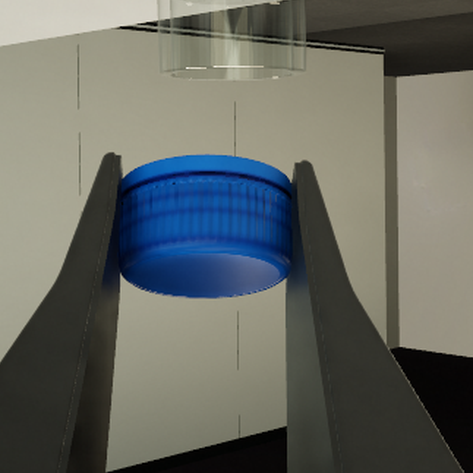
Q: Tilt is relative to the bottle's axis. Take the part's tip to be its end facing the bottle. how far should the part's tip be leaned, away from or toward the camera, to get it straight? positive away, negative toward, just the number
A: -24°
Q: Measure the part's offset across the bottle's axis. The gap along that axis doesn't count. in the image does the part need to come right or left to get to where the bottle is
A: right
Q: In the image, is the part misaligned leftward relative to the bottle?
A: Yes
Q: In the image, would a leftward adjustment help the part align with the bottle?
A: No
